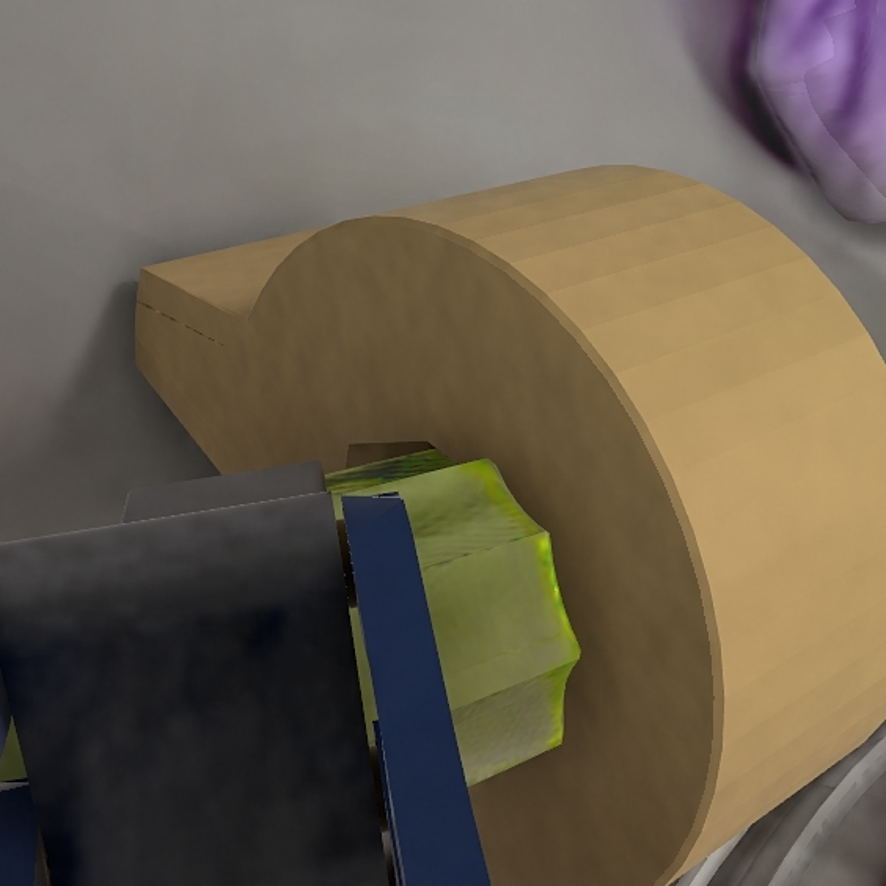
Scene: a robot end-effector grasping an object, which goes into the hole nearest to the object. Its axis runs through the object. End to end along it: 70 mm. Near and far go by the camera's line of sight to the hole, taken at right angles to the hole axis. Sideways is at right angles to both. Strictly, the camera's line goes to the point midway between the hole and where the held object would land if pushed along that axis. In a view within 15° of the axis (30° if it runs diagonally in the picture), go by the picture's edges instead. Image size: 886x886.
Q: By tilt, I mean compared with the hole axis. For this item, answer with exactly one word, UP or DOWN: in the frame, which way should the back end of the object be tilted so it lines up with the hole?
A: DOWN

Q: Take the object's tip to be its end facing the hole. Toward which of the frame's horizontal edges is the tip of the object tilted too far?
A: Toward the bottom edge

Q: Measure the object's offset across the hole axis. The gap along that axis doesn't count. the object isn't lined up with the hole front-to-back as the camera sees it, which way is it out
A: forward, toward the camera

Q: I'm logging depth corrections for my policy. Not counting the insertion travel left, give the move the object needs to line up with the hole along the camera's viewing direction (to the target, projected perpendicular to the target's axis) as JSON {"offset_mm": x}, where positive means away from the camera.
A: {"offset_mm": 22}

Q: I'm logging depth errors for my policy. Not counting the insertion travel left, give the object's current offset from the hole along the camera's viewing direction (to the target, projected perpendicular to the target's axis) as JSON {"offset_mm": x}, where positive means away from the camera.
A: {"offset_mm": -22}

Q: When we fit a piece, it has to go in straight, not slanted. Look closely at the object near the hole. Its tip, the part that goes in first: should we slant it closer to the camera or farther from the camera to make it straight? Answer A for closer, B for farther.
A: B
